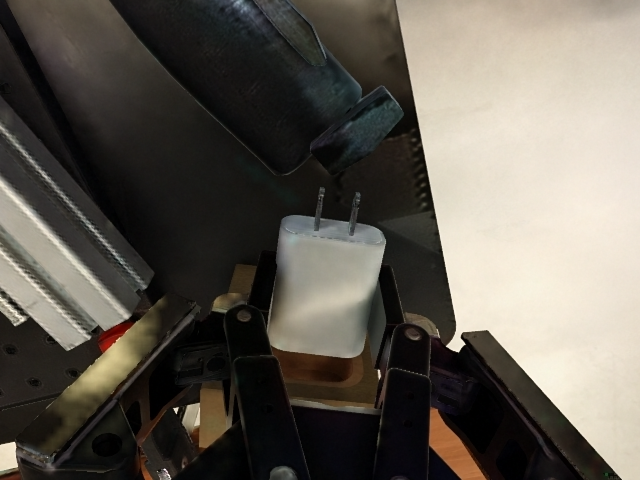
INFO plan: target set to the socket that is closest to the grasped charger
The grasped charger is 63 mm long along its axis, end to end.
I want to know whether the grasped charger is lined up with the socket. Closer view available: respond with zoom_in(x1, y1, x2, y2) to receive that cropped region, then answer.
zoom_in(140, 170, 450, 480)
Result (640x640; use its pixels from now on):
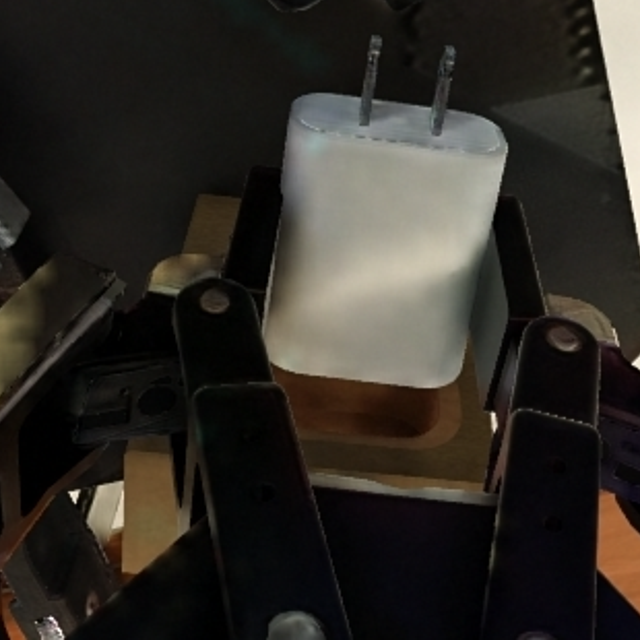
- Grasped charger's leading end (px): (360, 348)
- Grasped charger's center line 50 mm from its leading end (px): (401, 107)
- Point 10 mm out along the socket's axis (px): (348, 351)
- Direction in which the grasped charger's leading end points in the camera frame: [-0.15, 0.92, 0.36]
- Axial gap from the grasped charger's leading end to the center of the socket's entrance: 14.4 mm
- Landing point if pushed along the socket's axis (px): (351, 405)
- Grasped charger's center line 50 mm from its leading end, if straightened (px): (396, 120)
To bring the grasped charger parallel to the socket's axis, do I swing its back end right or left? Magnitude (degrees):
Left, 1°
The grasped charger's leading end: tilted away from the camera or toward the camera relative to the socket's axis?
Toward
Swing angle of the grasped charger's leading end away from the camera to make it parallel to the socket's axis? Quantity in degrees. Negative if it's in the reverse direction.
7
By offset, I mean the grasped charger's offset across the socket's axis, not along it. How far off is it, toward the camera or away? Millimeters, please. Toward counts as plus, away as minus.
+4.0 mm
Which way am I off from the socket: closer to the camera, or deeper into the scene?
Closer to the camera.
